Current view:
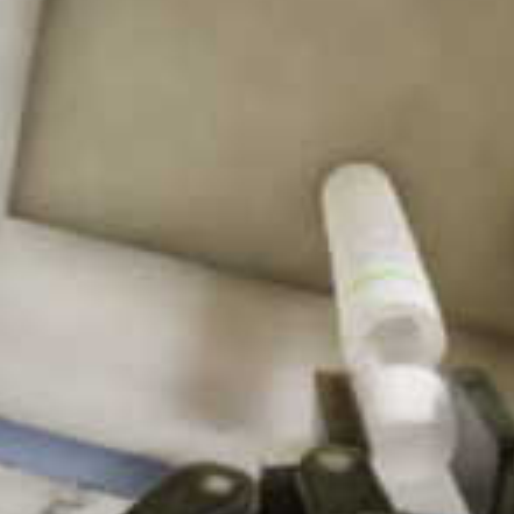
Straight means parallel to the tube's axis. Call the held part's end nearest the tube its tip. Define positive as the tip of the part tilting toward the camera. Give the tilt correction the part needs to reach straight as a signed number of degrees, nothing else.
-12.9

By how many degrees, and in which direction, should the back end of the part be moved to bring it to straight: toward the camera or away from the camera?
12.9°, toward the camera

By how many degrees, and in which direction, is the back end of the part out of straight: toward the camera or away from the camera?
12.9°, away from the camera

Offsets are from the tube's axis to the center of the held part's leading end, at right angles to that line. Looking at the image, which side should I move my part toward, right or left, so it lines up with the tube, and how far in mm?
Right, 3.1 mm

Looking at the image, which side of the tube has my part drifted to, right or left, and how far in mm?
Left, 3.1 mm

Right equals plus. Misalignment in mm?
-3.1 mm

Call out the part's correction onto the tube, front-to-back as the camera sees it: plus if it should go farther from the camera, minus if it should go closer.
-4.5 mm
